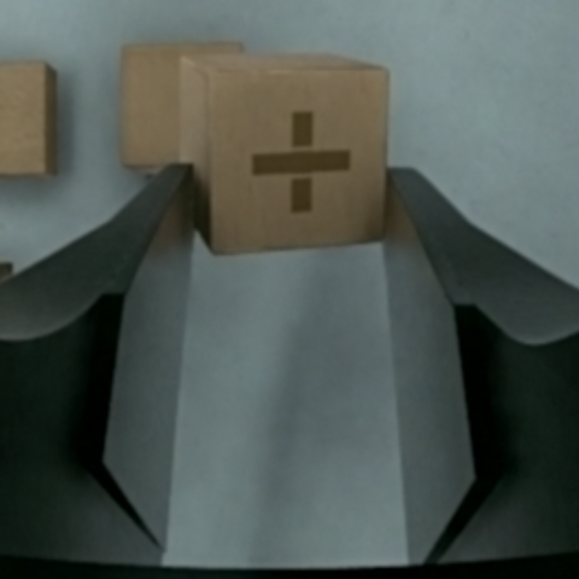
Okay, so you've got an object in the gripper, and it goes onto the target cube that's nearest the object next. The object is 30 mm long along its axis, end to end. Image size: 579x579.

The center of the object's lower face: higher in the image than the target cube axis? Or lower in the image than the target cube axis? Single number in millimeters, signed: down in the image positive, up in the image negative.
10.9
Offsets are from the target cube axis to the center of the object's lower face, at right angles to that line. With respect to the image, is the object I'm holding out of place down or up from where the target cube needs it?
down
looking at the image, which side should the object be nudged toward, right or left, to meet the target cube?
left
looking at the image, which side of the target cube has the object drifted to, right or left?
right
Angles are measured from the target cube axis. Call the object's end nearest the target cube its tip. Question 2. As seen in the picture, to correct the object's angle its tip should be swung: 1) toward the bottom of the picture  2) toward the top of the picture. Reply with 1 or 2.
1
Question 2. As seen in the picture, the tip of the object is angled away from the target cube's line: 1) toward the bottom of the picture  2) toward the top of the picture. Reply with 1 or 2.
2
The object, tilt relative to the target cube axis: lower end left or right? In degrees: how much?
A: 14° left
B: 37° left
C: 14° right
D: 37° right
A
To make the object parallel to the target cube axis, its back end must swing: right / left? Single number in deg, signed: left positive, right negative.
14
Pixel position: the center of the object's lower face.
(256, 130)
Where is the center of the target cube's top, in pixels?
(181, 103)
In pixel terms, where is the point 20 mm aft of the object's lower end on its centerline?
(284, 150)
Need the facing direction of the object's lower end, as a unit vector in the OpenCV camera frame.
[-0.32, -0.17, 0.93]
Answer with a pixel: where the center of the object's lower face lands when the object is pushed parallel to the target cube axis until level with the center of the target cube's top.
(254, 149)
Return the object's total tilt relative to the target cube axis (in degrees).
21
